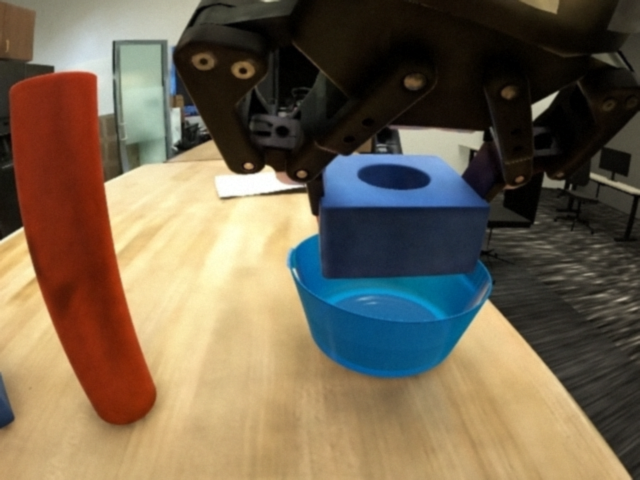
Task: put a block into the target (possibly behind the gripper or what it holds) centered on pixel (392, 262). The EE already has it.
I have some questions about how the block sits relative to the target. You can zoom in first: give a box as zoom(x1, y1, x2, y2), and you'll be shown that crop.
zoom(150, 40, 520, 410)
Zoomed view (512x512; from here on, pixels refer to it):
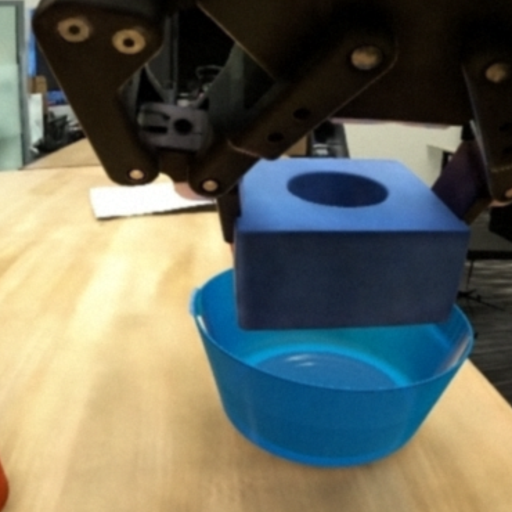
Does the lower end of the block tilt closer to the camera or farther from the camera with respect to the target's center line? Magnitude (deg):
farther, 9 deg
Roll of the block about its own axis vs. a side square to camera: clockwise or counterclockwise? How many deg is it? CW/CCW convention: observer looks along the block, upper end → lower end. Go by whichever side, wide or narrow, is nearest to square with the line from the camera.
counterclockwise, 13 deg
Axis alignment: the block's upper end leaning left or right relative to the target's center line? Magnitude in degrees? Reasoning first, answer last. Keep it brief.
Lower end at [328, 273]
30 mm back along its center line: [334, 204]
If it were straight, that would be at [335, 200]
The difference has a component of 0.5 px left
At about 2.63 px/mm, that's 0.5 / 2.63 = 0.2 mm
Its upper end leans asin(0.2 / 30) = 0° that way
Answer: 0 deg
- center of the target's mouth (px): [335, 307]
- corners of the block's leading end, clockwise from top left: [233, 233], [390, 232], [451, 326], [233, 334]
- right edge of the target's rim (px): [467, 322]
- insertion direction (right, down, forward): [-0.02, 0.92, 0.38]
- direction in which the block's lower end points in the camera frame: [0.02, 0.86, 0.51]
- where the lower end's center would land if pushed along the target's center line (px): [324, 309]
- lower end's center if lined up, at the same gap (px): [340, 272]
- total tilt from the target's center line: 9 deg
